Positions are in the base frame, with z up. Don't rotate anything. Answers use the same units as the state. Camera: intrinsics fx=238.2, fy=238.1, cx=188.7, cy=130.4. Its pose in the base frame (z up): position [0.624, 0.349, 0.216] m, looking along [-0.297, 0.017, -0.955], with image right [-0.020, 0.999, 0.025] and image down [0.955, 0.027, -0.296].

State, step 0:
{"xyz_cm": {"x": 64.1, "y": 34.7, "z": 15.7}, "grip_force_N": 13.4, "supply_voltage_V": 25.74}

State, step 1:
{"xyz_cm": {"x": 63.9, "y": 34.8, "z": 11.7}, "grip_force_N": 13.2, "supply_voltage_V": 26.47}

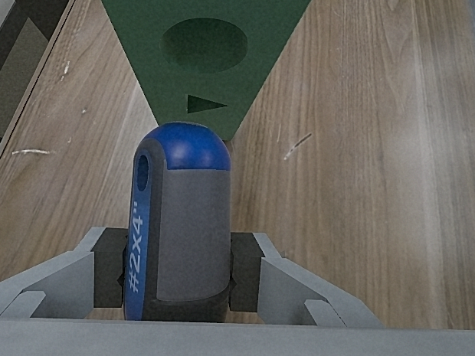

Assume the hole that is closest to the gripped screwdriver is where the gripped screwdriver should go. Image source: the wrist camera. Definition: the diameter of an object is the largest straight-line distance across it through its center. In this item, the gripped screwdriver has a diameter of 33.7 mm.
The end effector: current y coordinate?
34.8 cm
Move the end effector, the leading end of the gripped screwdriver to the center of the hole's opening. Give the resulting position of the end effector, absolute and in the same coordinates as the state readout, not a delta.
{"x": 60.9, "y": 35.5, "z": 11.9}
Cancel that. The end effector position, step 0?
{"x": 64.1, "y": 34.7, "z": 15.7}
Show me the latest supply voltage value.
26.47 V
